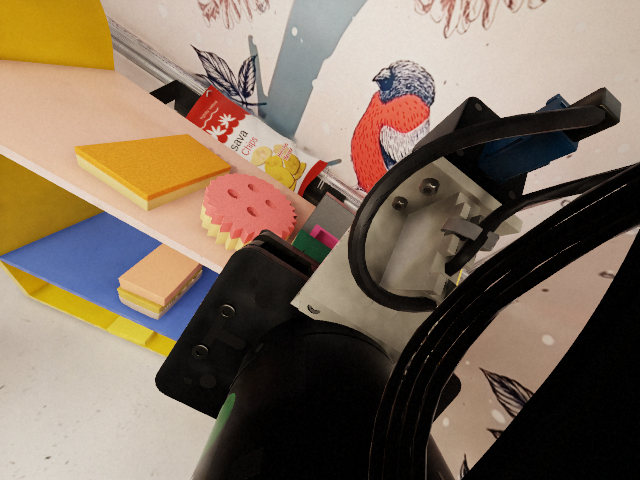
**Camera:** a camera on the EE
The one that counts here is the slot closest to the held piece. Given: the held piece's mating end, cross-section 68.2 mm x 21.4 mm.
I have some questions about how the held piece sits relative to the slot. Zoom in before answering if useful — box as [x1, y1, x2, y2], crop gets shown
[220, 150, 370, 300]
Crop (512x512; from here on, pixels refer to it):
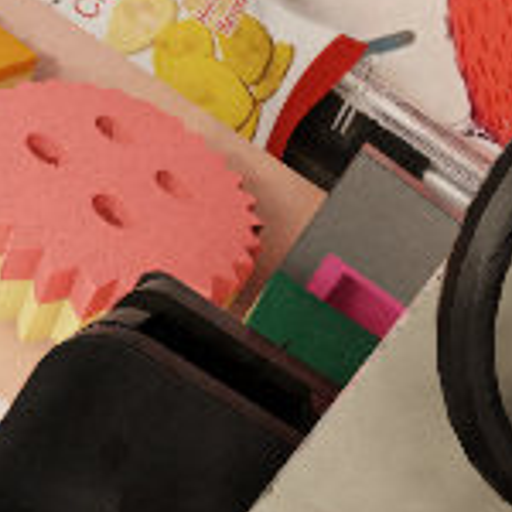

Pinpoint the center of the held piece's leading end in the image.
(340, 343)

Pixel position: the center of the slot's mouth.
(404, 351)

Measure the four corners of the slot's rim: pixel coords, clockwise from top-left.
(344, 271), (499, 382), (460, 425), (308, 319)

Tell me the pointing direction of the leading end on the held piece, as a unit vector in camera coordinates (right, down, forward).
[0.05, -0.31, 0.95]

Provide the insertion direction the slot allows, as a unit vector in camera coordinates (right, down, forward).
[0.10, -0.30, 0.95]

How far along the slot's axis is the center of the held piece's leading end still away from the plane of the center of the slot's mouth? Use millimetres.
Unclear at this size: probably 0 to 20 mm. A closer look would settle it.

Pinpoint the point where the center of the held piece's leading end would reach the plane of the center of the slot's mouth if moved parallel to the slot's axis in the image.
(341, 341)
